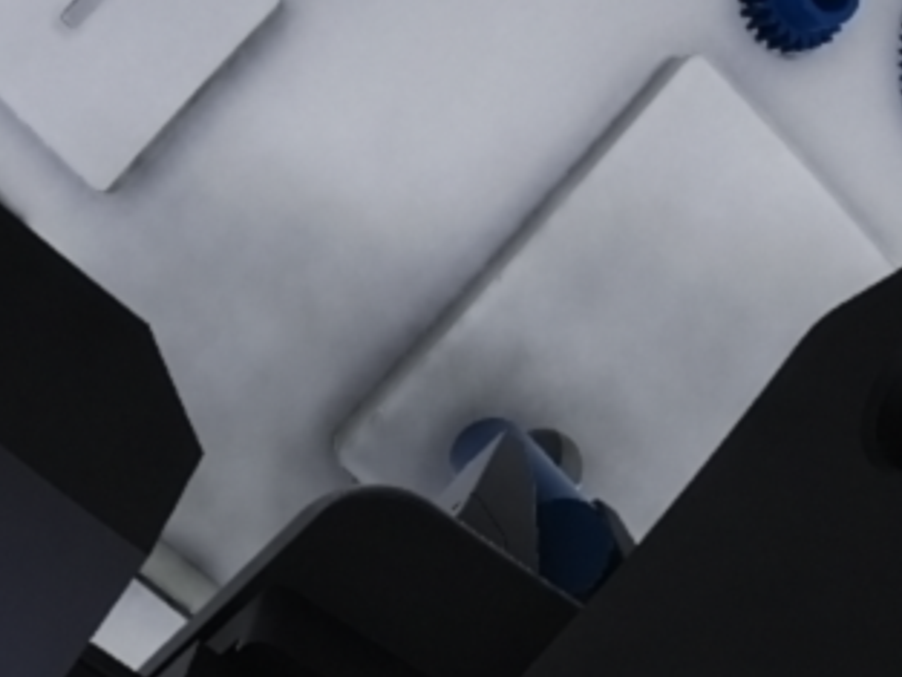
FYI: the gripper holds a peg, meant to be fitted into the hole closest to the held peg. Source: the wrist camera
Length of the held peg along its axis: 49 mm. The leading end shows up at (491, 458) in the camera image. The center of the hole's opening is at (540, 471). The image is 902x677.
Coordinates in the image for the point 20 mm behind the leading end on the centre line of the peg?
(514, 490)

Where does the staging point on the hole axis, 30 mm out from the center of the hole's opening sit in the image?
(588, 520)

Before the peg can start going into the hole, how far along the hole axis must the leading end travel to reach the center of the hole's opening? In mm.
0.7 mm

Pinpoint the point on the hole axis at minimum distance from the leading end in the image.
(541, 472)

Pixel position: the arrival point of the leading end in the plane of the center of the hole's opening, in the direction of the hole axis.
(490, 457)

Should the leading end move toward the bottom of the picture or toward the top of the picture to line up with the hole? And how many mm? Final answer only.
3.4 mm down

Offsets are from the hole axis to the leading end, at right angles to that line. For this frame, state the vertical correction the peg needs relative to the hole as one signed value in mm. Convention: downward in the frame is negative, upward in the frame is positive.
-3.4 mm
